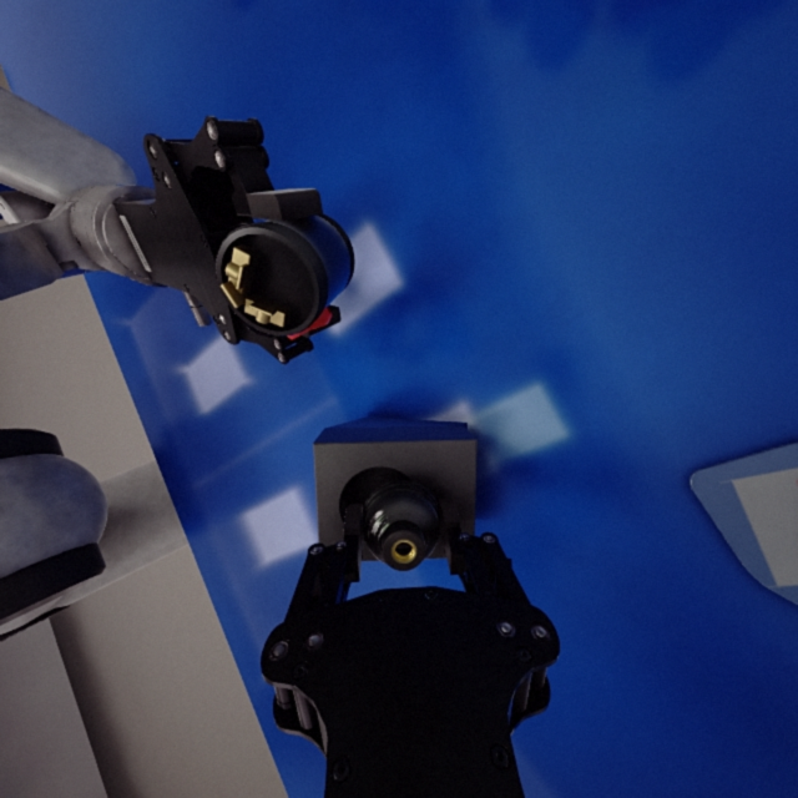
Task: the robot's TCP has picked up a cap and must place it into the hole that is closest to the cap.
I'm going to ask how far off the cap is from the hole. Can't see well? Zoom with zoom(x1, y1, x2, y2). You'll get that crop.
zoom(280, 410, 470, 600)
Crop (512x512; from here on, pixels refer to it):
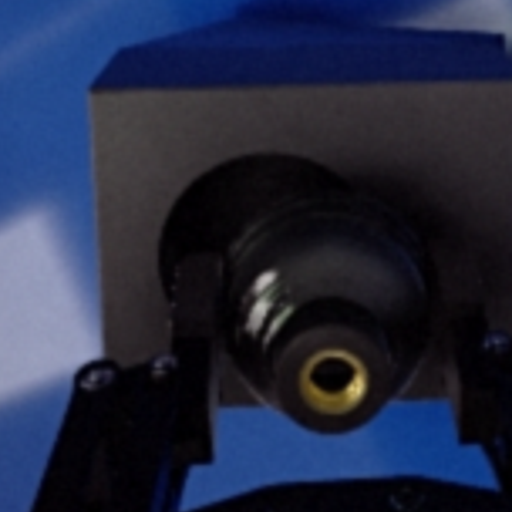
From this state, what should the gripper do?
Move the cap 11 mm to the left and 5 mm nearer to the camera. Then slide it straight in.
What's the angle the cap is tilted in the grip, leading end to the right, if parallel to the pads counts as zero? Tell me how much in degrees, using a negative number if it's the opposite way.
0.1
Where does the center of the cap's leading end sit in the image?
(325, 288)
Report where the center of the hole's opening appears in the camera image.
(269, 258)
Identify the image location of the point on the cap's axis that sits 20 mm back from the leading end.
(329, 343)
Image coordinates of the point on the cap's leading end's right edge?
(429, 284)
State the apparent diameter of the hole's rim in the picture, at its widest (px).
221 px
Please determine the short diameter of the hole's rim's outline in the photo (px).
205 px
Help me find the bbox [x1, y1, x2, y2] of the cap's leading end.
[220, 187, 429, 385]
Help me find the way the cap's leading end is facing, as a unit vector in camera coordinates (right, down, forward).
[-0.04, -0.12, 0.99]
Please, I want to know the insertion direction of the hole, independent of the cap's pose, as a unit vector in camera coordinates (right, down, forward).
[-0.04, -0.15, 0.99]
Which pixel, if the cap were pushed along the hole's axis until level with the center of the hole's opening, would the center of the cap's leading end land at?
(324, 277)
